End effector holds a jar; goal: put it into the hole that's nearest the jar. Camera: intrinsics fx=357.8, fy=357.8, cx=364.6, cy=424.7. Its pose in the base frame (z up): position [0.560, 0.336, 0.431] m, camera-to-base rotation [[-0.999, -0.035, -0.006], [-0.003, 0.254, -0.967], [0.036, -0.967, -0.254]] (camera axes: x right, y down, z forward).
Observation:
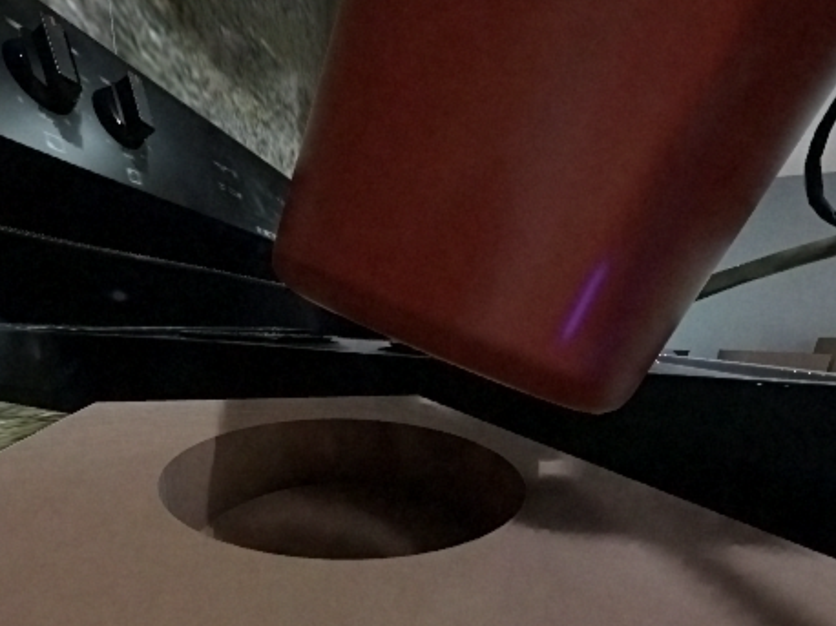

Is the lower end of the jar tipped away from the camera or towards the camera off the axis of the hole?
away
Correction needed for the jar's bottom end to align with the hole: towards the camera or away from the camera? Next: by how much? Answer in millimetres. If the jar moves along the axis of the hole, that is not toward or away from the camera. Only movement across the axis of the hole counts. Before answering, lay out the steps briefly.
Lower end at [432, 345], hole at [347, 457]
Gap along the axis ≈ 25.6 mm
Pushed straight in, it lands at [423, 457]
Its miss has a component of 4.5 px away from the camera
Scale that way ≈ 1.48 px/mm
Offset = 4.5 / 1.48 = 3.0 mm
=> 3.0 mm towards
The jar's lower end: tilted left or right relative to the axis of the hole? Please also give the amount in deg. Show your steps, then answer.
Lower end at [432, 345]
50 mm back along its center line: [556, 66]
If it were straight, that would be at [456, 58]
The difference has a component of 97.9 px right
At about 5.86 px/mm, that's 97.9 / 5.86 = 16.7 mm
Its back end leans asin(16.7 / 50) = 20° that way, so its lower end points left
=> 20 deg left
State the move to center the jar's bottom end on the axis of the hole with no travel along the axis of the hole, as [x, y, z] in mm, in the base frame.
[17.7, 1.8, 0.0]
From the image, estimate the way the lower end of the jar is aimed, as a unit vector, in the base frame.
[0.33, -0.08, -0.94]
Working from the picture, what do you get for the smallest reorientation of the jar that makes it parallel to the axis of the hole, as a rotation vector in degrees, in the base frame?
[4, 19, 0]
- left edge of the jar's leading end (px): [282, 283]
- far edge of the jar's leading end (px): [423, 335]
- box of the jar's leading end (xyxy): [274, 282, 601, 420]
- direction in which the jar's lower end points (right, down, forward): [-0.36, 0.88, 0.31]
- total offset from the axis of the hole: 17.7 mm
